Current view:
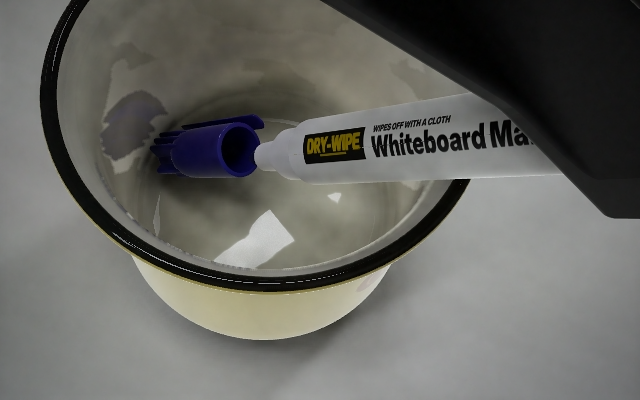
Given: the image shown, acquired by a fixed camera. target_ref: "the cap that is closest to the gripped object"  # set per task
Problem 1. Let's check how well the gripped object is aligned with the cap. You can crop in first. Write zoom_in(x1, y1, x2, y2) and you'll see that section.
zoom_in(130, 60, 340, 270)
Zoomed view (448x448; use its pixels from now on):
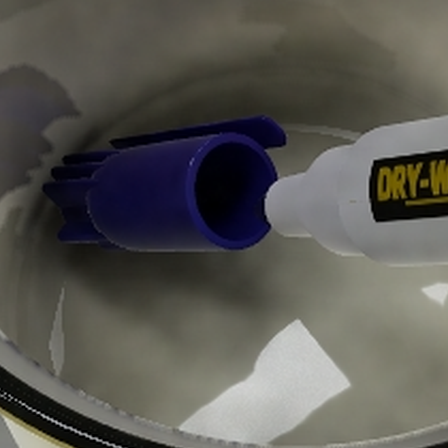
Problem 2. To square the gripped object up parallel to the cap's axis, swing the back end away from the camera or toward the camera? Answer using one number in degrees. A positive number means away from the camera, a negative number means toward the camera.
7
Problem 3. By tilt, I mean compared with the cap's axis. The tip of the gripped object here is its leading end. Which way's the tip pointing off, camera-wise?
Away from the camera.
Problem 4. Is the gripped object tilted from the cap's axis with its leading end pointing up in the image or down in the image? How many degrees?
Down, 1 degree
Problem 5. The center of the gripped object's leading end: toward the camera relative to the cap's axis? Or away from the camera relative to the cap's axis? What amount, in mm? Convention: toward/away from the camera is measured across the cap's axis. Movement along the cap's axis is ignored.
Toward, 5.5 mm
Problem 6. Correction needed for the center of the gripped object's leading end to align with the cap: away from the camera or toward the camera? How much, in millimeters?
Away, 5.5 mm
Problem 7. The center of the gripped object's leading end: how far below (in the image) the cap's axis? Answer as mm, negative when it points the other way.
2.6
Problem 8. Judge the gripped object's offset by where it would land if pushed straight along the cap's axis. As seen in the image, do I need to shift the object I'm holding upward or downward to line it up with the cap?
upward
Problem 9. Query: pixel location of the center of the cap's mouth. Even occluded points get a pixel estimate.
x=235, y=191
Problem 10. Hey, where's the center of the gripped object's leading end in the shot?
x=258, y=210
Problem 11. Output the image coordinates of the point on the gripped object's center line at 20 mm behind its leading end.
x=350, y=200
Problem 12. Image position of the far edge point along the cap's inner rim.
x=274, y=188
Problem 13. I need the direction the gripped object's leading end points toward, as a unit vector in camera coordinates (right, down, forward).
[-0.61, 0.00, 0.80]
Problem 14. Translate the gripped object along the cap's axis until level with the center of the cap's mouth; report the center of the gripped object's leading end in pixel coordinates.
x=203, y=213
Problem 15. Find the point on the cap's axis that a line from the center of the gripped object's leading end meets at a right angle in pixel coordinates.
x=290, y=187
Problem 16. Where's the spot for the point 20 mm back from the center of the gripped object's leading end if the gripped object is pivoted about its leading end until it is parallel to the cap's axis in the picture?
x=366, y=203
